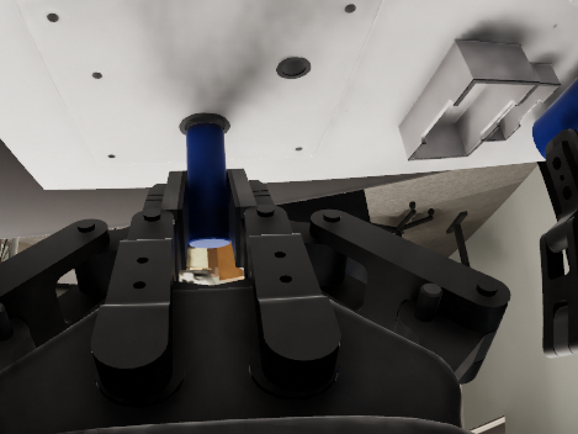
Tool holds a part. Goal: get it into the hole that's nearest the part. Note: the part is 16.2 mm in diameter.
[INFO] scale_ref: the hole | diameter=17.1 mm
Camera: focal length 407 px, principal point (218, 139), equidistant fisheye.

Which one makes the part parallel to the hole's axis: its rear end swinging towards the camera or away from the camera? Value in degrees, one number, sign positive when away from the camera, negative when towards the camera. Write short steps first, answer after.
If it were straight, the part would be seen about 59° from end-on
It's seen about 61° from end-on
Its rear end leans 61 - 59 = 2° away from the camera, so its leading end points towards the camera
So: -2

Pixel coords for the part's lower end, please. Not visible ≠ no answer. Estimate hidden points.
(204, 131)

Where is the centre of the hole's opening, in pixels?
(204, 127)

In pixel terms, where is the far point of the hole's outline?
(205, 137)

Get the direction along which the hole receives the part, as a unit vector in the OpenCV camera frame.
[-0.05, -0.87, 0.49]

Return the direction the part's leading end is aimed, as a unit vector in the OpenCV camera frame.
[-0.05, -0.88, 0.47]

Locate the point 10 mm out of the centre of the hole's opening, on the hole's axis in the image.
(205, 147)

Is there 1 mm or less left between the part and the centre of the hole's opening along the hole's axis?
Yes

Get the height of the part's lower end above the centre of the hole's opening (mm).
0.4 mm

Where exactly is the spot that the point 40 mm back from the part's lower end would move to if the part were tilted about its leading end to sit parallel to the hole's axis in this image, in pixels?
(208, 220)

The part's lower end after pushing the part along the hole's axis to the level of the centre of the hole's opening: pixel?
(204, 130)
